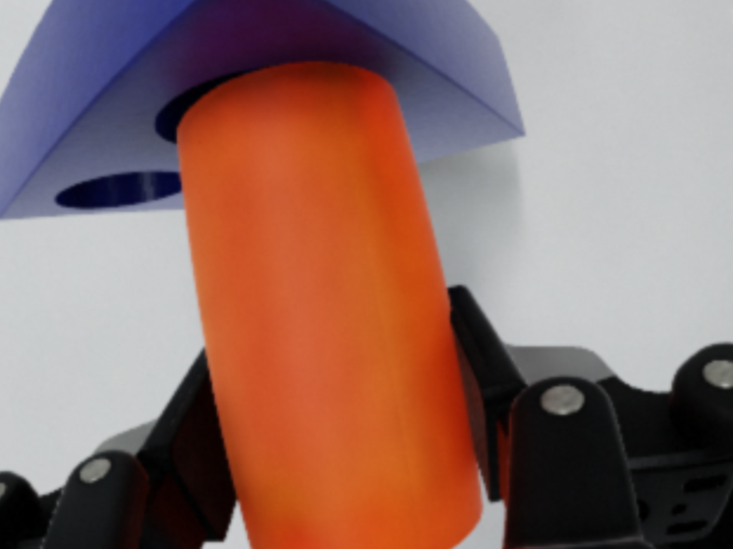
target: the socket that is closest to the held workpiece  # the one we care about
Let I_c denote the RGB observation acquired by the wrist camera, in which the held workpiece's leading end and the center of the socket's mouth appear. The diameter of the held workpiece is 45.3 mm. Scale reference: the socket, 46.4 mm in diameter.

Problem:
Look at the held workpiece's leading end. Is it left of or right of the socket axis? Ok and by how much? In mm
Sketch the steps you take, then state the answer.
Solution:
Leading end at (288, 125), socket at (264, 114)
Gap along the axis ≈ 4.0 mm
Pushed straight in, it lands at (285, 107)
Its miss has a component of 21.3 px right
Scale that way ≈ 4.79 px/mm
Offset = 21.3 / 4.79 = 4.4 mm
Answer: right, 4.4 mm

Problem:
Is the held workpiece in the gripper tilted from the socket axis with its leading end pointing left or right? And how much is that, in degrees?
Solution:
left, 1°

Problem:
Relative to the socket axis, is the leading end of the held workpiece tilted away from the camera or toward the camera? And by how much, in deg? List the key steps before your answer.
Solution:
If it were straight, the held workpiece would be seen about 72° from end-on
It's seen about 63° from end-on
Its tail end leans 72 - 63 = 9° toward the camera, so its leading end points away from the camera
Answer: away, 9°
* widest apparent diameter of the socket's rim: 222 px
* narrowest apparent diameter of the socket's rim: 78 px
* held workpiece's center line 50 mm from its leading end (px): (337, 373)
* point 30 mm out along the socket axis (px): (287, 254)
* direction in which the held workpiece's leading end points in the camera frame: [-0.19, -0.97, 0.14]
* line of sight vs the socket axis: 70°
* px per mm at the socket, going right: 4.7
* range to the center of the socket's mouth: 9.5 cm
